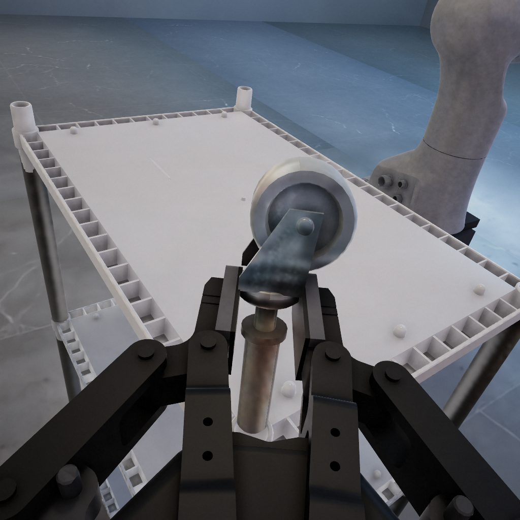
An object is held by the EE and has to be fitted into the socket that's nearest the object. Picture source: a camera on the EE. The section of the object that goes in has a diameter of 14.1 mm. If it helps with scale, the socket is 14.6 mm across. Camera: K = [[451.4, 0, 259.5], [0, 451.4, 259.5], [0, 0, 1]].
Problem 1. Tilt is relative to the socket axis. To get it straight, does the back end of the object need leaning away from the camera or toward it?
Toward the camera
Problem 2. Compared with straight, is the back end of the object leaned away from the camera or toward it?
Away from the camera
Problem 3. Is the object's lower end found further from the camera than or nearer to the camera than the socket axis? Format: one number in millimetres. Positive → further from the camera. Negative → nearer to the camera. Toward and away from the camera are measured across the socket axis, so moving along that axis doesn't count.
0.4
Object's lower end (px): (251, 425)
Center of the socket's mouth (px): (251, 429)
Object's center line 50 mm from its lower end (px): (268, 329)
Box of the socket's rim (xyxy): [234, 414, 268, 445]
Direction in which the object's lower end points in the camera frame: [-0.14, 0.91, 0.38]
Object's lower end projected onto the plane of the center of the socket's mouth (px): (251, 428)
